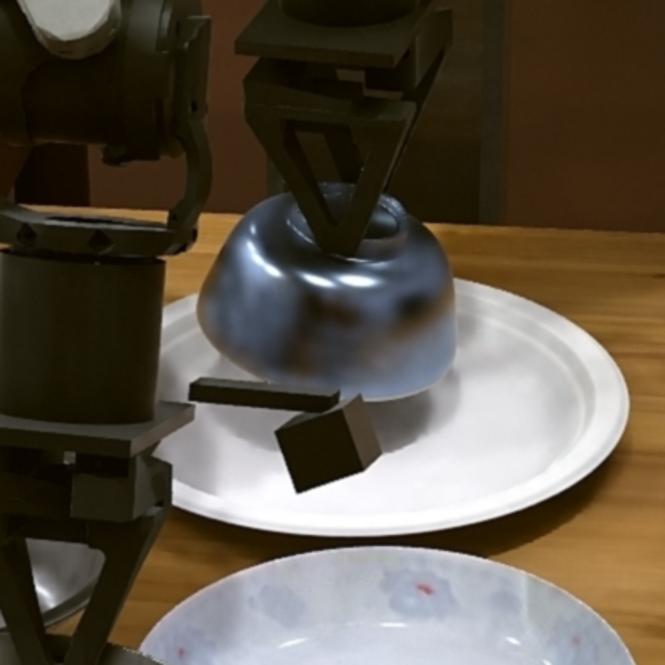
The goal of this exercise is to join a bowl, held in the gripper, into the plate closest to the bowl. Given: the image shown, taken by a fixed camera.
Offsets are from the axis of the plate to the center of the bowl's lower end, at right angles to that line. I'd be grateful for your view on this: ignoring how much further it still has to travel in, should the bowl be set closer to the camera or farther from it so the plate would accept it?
closer

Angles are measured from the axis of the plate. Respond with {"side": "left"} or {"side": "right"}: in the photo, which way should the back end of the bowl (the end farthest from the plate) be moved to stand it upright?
{"side": "left"}

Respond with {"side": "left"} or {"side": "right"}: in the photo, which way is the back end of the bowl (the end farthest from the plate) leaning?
{"side": "right"}

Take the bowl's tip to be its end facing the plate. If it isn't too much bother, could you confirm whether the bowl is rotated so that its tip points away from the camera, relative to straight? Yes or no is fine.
Yes

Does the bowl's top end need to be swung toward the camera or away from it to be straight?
The top end needs to be swung away from the camera.

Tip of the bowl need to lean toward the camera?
Yes

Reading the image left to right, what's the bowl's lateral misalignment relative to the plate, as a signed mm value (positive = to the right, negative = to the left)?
-11.7 mm

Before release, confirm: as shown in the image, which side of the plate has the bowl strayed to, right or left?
Left

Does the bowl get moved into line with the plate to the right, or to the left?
right
